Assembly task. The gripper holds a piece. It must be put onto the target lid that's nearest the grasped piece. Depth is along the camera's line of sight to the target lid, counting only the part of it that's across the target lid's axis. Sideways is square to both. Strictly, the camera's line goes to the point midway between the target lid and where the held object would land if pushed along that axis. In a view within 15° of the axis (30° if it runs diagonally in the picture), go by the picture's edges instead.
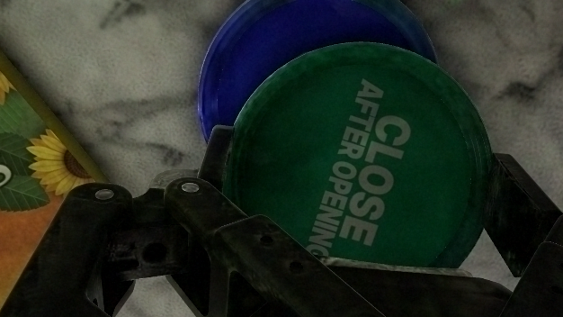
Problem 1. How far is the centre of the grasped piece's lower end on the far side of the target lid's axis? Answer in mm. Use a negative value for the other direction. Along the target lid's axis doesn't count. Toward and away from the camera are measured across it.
20.2
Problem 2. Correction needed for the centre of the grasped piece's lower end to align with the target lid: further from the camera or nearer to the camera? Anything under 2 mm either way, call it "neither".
nearer
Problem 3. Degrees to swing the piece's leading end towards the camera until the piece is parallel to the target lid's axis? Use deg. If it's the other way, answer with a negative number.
15
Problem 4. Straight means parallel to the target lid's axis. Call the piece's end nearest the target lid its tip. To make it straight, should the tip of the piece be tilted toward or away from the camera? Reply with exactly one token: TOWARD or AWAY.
TOWARD
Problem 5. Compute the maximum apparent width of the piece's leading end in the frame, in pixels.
266
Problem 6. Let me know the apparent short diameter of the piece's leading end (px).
259
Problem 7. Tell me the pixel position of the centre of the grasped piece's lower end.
(356,179)
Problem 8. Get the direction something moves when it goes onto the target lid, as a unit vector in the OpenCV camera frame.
[-0.07, -0.39, 0.92]
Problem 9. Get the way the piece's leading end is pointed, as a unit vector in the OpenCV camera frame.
[-0.02, -0.14, 0.99]
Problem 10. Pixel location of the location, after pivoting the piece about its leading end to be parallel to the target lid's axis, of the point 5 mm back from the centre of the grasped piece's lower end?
(359,185)
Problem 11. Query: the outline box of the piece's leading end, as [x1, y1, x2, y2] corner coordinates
[223, 43, 487, 305]
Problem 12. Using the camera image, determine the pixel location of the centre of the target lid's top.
(321,106)
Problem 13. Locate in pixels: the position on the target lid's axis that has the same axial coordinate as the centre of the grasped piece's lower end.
(332,126)
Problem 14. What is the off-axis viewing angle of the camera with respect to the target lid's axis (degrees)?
19
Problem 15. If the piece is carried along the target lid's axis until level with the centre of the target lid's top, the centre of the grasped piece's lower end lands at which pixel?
(343,154)
